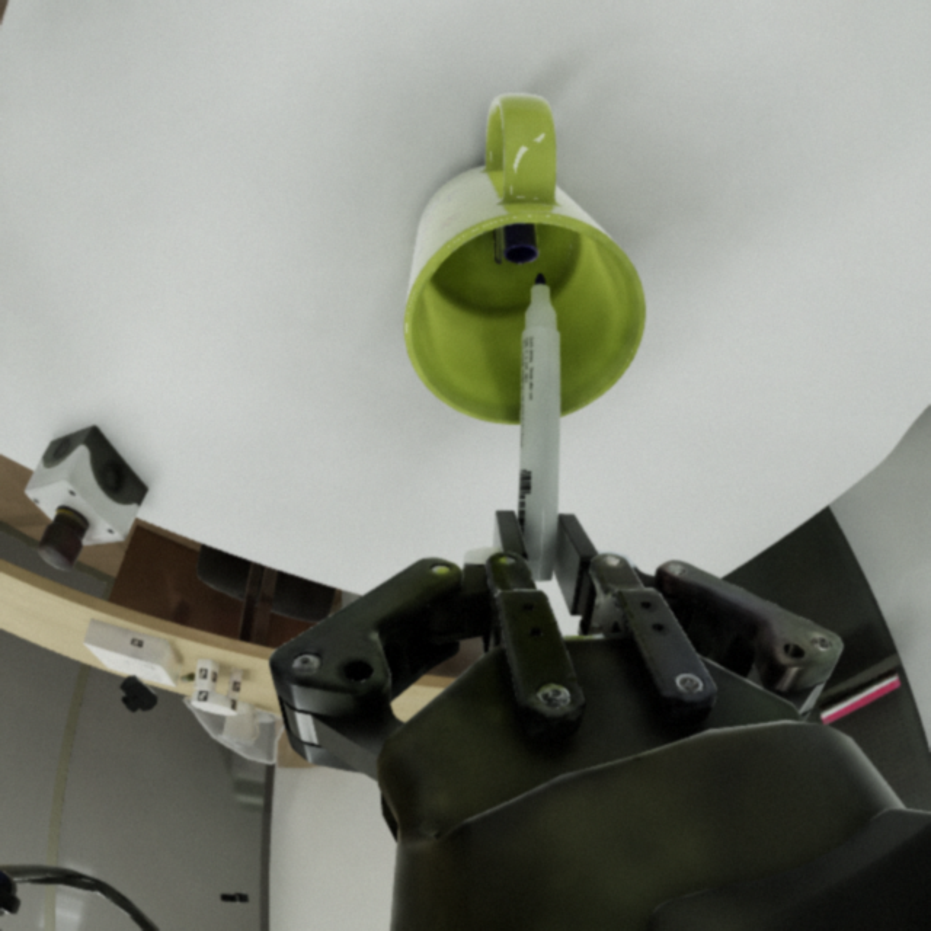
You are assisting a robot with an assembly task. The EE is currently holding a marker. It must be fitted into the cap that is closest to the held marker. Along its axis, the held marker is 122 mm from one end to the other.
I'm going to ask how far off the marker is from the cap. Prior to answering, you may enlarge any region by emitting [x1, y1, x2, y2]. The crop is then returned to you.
[460, 210, 610, 360]
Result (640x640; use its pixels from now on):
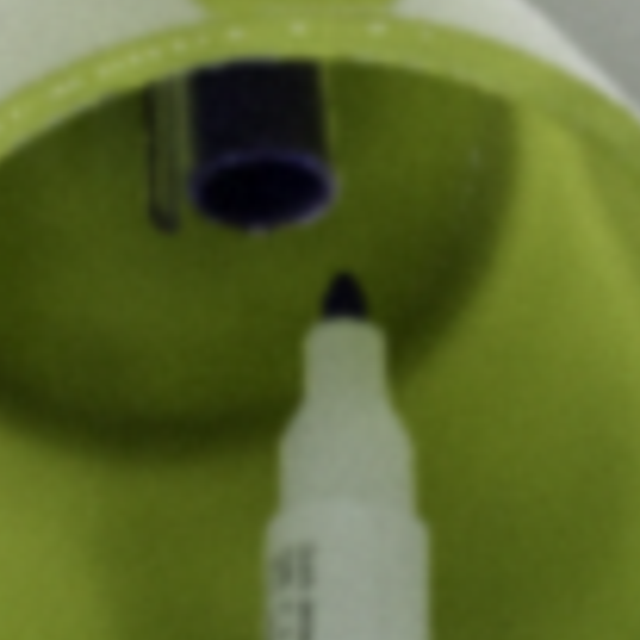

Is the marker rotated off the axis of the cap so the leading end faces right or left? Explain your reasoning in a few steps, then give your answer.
Leading end at (343, 272)
30 mm back along its center line: (346, 549)
If it were straight, that would be at (368, 550)
The difference has a component of 21.7 px left
At about 10.86 px/mm, that's 21.7 / 10.86 = 2.0 mm
Its rear end leans asin(2.0 / 30) = 4° that way, so its leading end points right
So: right

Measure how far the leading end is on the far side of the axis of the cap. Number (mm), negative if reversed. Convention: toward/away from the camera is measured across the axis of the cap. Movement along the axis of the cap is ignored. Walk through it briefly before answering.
Leading end at (343, 272), cap at (263, 194)
Gap along the axis ≈ 11.1 mm
Pushed straight in, it lands at (334, 179)
Its miss has a component of 9.9 px toward the camera
Scale that way ≈ 5.34 px/mm
Offset = 9.9 / 5.34 = 1.9 mm
So: -1.9

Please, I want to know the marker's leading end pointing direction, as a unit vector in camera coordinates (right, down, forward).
[0.05, -0.99, 0.14]

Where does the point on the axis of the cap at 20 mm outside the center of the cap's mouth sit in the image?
(276, 364)

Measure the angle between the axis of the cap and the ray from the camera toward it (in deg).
57
